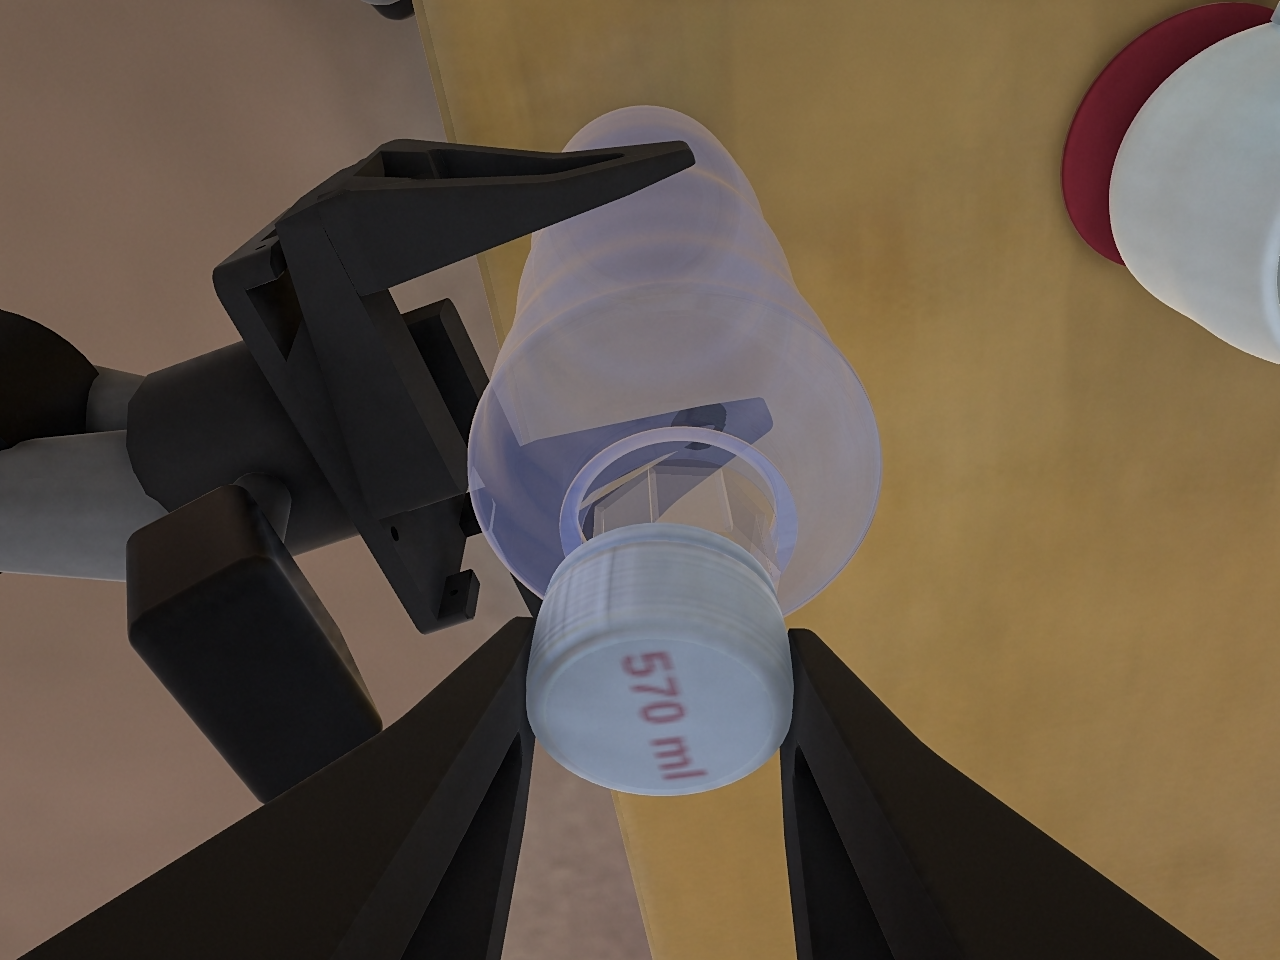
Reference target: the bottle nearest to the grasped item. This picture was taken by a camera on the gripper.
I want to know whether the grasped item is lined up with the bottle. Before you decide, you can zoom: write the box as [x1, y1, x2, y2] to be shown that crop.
[460, 440, 950, 930]
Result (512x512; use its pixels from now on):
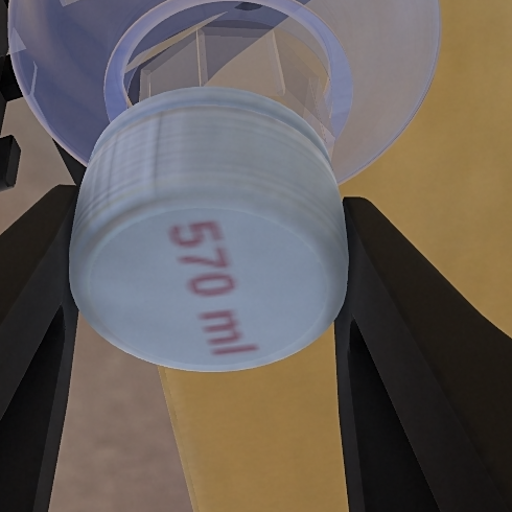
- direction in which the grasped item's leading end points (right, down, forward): [0.04, -0.58, 0.82]
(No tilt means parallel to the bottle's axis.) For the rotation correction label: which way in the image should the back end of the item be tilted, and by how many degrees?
Right, 3.7°
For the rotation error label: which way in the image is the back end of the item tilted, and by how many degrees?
Left, 3.7°
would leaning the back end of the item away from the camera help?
no
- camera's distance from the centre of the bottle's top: 12.6 cm
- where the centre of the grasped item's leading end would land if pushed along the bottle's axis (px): (209, 167)
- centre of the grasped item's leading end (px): (210, 179)
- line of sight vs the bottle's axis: 37.9 degrees
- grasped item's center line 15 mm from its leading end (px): (207, 268)
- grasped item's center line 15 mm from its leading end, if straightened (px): (215, 260)
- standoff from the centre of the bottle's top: 2.6 mm
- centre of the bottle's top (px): (234, 166)
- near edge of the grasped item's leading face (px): (200, 83)
